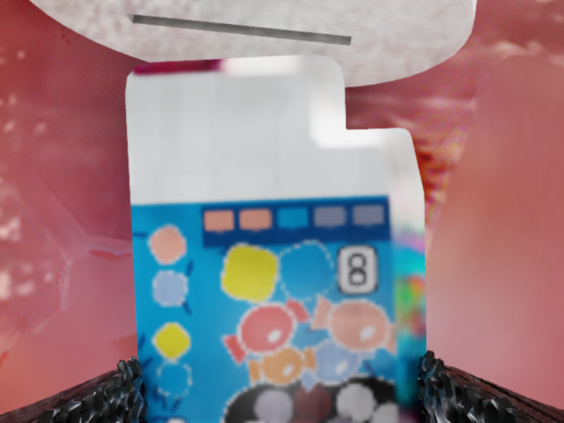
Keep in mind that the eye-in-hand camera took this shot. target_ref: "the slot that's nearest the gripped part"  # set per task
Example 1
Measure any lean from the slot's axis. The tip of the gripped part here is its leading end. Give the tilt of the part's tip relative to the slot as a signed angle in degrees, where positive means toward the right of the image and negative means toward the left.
-11°
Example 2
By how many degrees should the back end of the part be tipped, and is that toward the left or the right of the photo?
11°, toward the left.
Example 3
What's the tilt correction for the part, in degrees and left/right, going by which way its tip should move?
11° right
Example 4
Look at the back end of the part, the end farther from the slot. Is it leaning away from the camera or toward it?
Away
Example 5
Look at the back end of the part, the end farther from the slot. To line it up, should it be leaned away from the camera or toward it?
Toward it
